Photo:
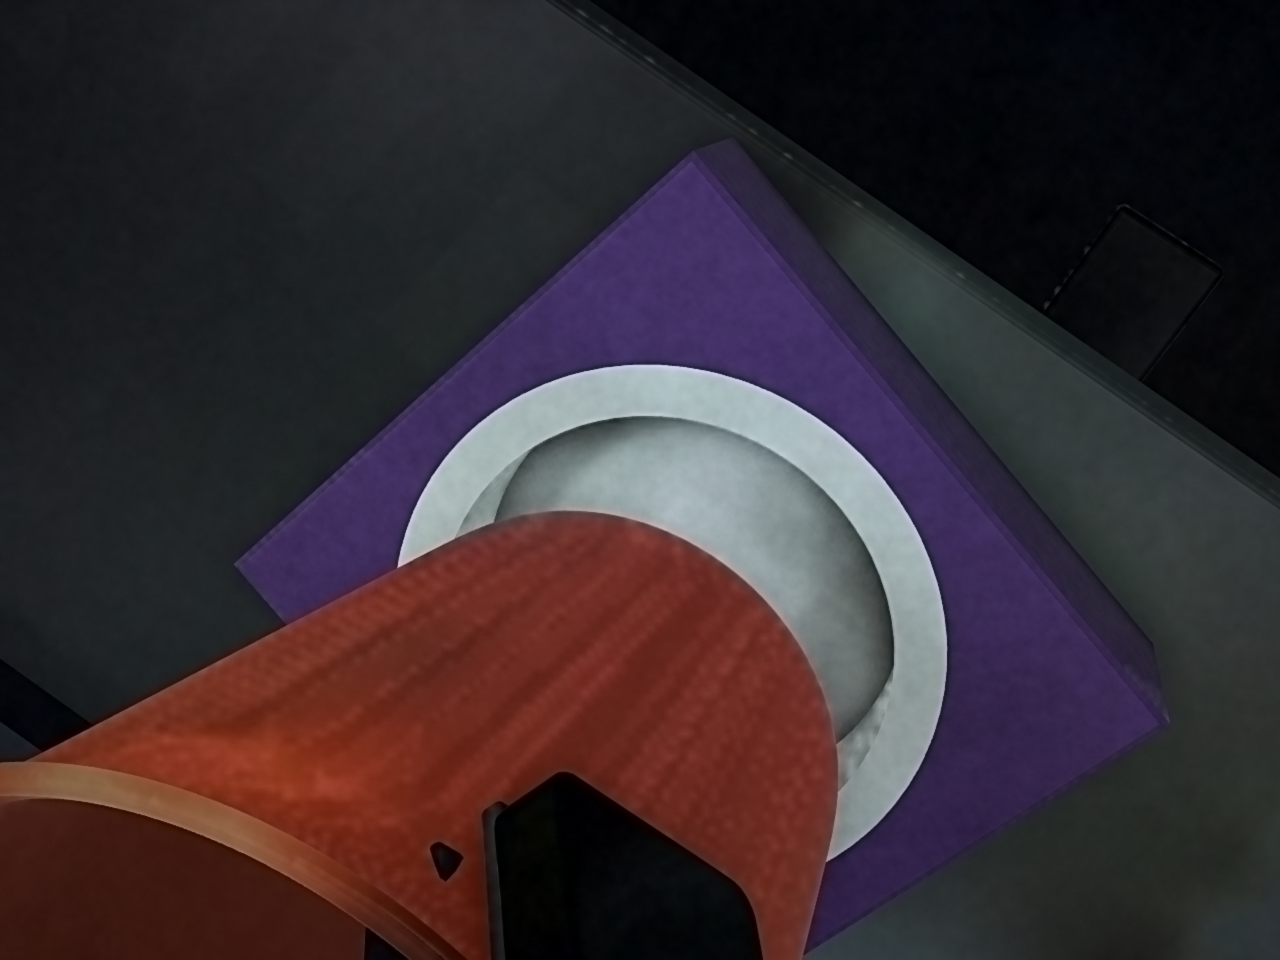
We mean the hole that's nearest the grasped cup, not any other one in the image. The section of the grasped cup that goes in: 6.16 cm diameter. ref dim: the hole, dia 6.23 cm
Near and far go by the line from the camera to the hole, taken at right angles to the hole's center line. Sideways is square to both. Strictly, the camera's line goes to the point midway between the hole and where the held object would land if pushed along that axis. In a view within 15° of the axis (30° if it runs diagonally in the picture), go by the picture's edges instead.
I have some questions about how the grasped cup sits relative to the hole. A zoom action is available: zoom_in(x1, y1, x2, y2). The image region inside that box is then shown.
zoom_in(300, 180, 1080, 960)
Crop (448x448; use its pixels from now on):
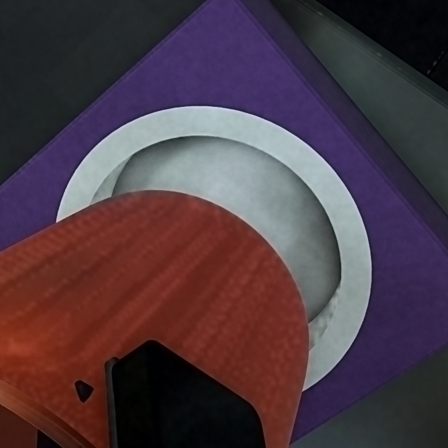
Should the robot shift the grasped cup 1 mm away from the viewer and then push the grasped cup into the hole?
Not yet. That move goes the wrong way. Tilt the grasped cup's rear end 4.3 degrees to the right and 7.2 degrees toward the viewer, pivoting on its leading end. Move the grasped cup 1 mm toward the viewer. Then guide it straight in.
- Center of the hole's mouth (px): [206, 265]
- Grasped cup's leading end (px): [177, 315]
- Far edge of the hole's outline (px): [146, 364]
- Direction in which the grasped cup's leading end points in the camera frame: [0.35, -0.33, 0.88]
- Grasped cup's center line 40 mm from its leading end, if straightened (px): [115, 416]
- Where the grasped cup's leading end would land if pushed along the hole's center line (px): [204, 269]
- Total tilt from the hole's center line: 8.4 degrees
